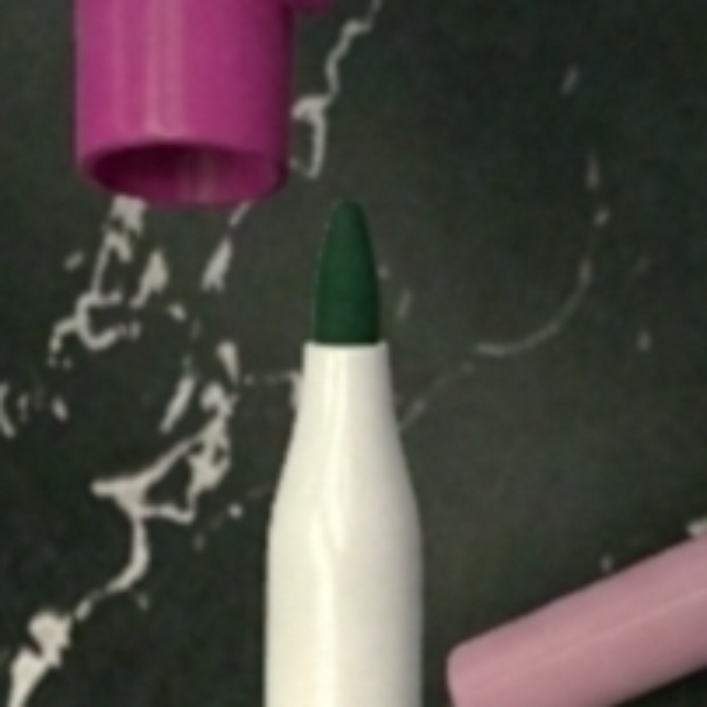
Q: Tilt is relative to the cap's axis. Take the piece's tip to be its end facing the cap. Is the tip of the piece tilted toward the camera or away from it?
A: toward

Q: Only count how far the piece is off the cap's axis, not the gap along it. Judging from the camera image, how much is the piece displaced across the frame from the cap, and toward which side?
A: 8.2 mm toward the right

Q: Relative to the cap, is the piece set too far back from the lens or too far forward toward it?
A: Too far forward toward the lens, 4.1 mm.

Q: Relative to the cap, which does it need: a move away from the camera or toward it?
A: away

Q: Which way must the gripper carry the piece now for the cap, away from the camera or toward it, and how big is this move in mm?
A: Away from the camera, 4.1 mm.
